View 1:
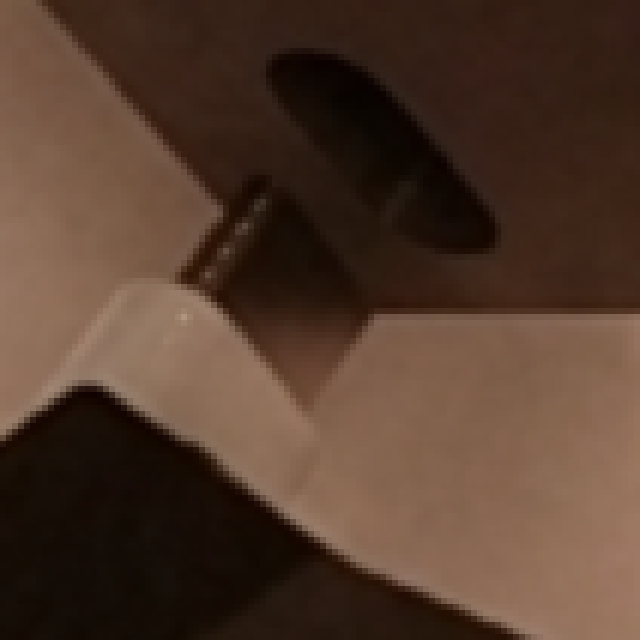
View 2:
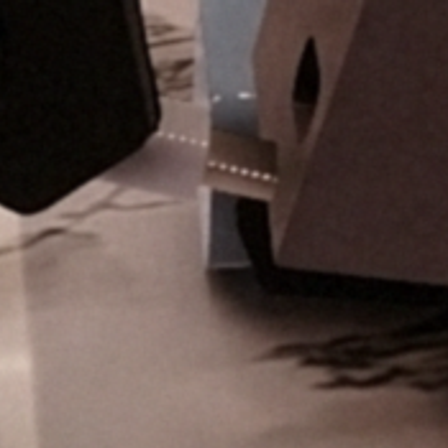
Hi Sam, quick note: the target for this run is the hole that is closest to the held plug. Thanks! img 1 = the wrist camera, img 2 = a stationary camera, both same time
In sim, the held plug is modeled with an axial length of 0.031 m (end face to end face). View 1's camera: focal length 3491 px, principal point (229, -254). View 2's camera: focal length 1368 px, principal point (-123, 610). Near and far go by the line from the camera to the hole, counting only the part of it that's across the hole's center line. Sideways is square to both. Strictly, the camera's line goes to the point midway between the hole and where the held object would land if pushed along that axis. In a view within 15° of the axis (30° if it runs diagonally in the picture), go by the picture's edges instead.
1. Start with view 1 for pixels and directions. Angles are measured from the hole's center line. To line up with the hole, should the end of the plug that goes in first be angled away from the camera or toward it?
toward
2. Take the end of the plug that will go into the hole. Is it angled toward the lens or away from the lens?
Away from the lens
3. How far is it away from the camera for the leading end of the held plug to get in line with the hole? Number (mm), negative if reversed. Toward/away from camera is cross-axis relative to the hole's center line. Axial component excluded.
-7.6
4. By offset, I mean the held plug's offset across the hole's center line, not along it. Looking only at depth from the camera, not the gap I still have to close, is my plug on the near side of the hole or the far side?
It's on the far side.
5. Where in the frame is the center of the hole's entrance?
(381, 154)
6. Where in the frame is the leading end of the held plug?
(311, 246)
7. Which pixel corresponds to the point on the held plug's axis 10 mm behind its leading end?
(188, 425)
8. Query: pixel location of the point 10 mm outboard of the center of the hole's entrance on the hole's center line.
(251, 348)
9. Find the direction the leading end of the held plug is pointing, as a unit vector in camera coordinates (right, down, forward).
[0.50, -0.62, 0.61]
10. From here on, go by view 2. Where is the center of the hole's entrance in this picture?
(305, 90)
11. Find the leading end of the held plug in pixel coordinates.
(273, 171)
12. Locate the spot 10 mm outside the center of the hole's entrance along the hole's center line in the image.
(200, 78)
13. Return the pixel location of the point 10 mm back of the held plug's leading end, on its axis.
(173, 148)
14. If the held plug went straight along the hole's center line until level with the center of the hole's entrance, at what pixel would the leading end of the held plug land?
(288, 173)
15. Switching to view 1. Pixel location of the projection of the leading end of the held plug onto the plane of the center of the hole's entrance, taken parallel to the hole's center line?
(328, 220)
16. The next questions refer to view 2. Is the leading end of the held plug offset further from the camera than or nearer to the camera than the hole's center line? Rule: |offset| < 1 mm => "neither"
neither
